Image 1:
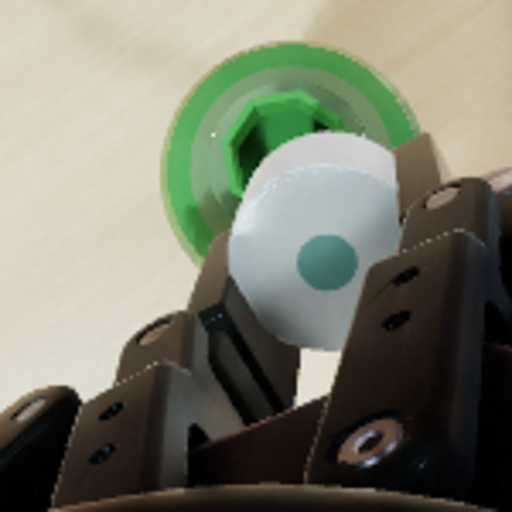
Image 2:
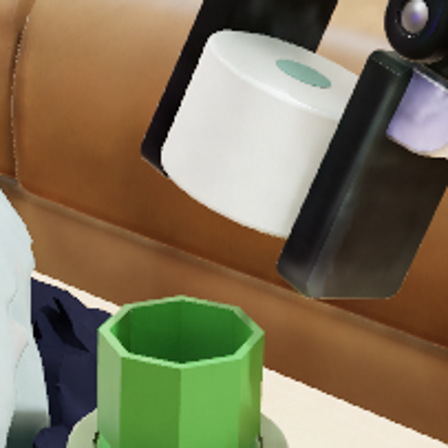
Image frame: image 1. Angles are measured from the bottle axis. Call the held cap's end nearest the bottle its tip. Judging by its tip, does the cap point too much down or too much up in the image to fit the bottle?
up
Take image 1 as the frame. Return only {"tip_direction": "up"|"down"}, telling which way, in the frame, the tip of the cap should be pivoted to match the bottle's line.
{"tip_direction": "down"}
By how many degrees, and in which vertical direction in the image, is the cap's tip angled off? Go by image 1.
20° up
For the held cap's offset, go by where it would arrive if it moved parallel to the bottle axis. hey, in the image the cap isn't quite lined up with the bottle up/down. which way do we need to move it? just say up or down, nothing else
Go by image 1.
up
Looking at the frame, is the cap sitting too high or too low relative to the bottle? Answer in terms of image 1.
Too low
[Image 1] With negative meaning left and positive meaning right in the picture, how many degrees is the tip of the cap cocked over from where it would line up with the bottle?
3°
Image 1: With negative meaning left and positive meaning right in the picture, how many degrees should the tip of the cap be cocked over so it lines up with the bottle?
-3°
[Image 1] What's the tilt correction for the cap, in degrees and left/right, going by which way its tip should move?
3° left
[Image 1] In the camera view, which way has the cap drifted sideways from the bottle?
To the right
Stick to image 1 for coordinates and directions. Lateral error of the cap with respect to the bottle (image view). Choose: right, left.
Right
